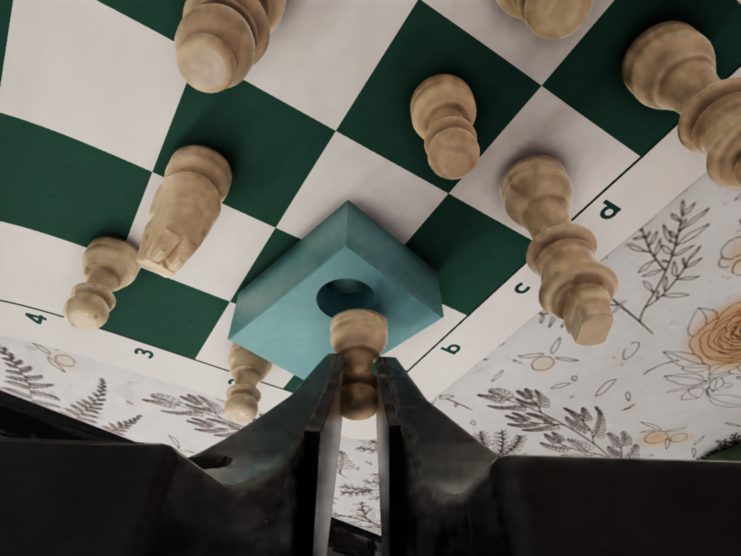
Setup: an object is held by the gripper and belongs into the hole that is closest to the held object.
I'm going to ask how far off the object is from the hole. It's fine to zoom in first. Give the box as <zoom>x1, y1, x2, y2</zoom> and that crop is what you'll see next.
<zoom>250, 230, 480, 460</zoom>
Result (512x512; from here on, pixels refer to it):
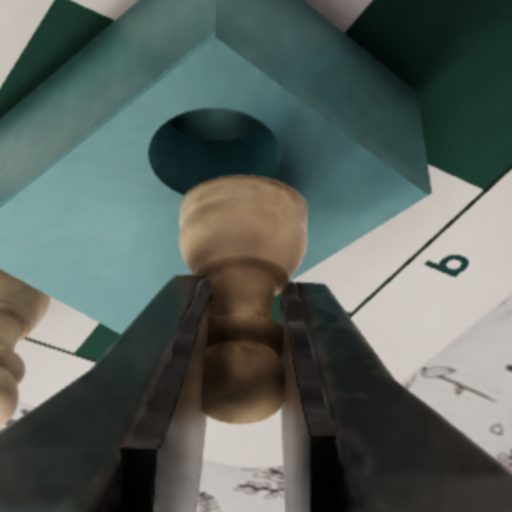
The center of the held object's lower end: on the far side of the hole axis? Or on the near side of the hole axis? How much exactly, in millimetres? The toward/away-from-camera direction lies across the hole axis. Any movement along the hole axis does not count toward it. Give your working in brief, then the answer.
Leading end at (243, 208), hole at (214, 156)
Gap along the axis ≈ 5.3 mm
Pushed straight in, it lands at (244, 178)
Its miss has a component of 21.5 px to the far side
Scale that way ≈ 5.31 px/mm
Offset = 21.5 / 5.31 = 4.0 mm
Answer: 4.0 mm to the far side
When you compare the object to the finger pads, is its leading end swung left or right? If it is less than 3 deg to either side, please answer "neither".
neither
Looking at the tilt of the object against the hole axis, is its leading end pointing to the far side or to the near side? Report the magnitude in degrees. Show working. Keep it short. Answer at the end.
Leading end at (243, 208)
20 mm back along its center line: (240, 352)
If it were straight, that would be at (243, 338)
The difference has a component of 16.7 px to the far side
At about 5.02 px/mm, that's 16.7 / 5.02 = 3.3 mm
Its rear end leans asin(3.3 / 20) = 9° that way, so its leading end points to the near side
Answer: 9 deg to the near side
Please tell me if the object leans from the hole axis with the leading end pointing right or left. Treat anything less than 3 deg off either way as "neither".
neither
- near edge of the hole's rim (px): (215, 107)
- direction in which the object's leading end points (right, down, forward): [0.01, -0.80, 0.60]
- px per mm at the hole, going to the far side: 5.4
